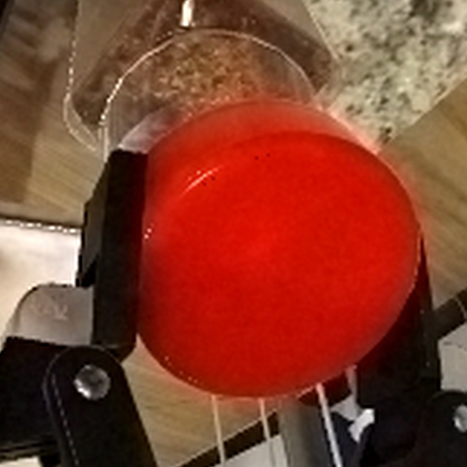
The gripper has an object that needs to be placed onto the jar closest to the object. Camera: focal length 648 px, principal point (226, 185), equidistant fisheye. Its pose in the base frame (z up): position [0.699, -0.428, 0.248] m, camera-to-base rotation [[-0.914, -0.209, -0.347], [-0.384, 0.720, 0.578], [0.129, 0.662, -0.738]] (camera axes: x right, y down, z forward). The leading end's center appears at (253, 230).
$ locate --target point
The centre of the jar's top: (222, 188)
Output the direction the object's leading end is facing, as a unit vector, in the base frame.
[-0.03, 0.34, -0.94]
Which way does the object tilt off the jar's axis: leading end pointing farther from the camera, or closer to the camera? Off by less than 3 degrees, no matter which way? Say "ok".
Farther
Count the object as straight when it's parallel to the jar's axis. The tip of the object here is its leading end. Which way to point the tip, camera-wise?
Toward the camera.
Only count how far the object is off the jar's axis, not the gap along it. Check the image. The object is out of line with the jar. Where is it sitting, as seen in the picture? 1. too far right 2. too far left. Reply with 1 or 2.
1
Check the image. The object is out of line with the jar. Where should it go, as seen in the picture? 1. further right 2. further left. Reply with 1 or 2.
2
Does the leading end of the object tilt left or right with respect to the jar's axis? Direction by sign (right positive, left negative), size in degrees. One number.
-8.7
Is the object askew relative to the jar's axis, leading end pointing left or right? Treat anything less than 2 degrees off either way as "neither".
Left
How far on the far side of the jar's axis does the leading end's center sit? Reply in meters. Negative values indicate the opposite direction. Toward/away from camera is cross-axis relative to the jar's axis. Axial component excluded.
0.003
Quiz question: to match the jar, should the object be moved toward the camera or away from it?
Toward it
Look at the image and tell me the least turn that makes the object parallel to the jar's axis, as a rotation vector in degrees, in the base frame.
[-20, -2, 0]
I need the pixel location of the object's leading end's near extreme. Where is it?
(220, 102)
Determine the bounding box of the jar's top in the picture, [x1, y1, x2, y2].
[105, 90, 337, 265]
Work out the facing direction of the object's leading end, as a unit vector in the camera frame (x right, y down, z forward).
[-0.22, -0.37, 0.90]
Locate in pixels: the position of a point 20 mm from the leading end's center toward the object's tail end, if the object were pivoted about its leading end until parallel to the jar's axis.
(270, 307)
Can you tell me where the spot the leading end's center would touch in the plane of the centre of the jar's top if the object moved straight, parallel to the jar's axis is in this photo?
(245, 193)
